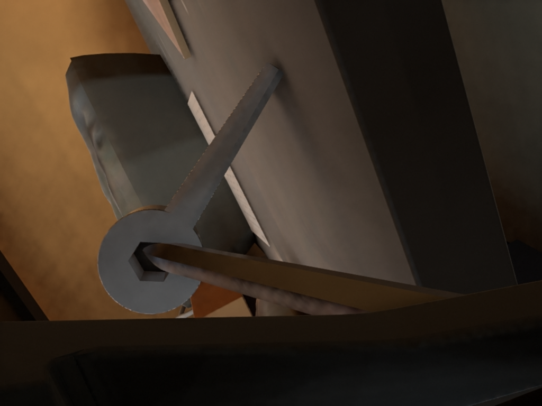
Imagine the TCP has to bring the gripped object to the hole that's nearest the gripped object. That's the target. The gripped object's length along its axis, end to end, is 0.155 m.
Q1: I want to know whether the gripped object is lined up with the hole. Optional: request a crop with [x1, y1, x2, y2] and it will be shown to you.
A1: [80, 180, 220, 320]
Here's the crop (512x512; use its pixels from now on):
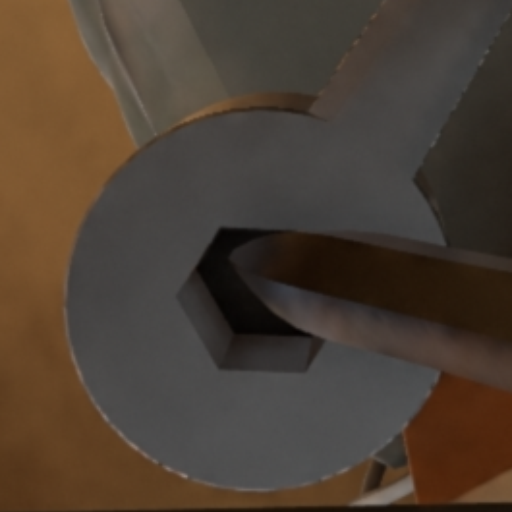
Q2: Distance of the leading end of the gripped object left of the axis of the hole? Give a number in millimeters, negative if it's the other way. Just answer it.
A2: 1.3
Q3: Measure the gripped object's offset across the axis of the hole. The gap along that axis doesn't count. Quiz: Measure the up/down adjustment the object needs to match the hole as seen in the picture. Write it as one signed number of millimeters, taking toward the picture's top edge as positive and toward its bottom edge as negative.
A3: -5.2 mm
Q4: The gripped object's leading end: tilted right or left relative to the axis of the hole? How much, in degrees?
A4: Left, 24°
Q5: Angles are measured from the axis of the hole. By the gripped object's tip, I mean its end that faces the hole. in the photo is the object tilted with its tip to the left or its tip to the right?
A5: left
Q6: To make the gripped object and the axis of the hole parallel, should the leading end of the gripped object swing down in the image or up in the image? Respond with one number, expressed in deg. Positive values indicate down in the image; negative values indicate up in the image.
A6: -1
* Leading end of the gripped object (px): (238, 258)
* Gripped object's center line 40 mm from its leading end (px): (455, 309)
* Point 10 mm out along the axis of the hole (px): (256, 317)
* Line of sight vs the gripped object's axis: 21°
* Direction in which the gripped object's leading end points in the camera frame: [-0.53, -0.01, 0.84]
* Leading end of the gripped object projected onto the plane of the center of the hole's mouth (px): (246, 241)
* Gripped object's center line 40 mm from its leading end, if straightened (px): (197, 334)
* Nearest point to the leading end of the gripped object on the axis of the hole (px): (254, 321)
